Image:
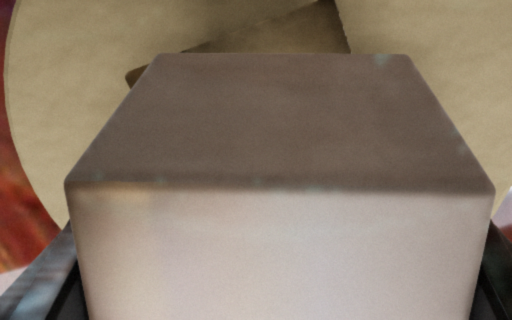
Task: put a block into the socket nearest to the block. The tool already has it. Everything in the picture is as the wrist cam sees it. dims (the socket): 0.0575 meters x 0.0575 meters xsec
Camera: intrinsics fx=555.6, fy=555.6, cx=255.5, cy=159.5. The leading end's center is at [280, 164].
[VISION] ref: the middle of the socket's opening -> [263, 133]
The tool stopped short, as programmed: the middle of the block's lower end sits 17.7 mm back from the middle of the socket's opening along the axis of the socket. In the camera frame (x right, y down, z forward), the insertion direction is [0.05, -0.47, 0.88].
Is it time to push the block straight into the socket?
No. Roll the block 21 degrees counterclockwise, as seen from its rear end. Move the block 5 mm left. Then push it straight in.
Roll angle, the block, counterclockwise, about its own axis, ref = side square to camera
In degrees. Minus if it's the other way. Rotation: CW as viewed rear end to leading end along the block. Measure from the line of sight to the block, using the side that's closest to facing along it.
1
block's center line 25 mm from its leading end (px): [278, 221]
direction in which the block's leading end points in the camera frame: [0.05, -0.46, 0.89]
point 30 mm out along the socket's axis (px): [258, 190]
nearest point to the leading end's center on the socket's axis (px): [261, 164]
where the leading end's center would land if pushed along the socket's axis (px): [281, 133]
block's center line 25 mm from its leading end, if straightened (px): [278, 222]
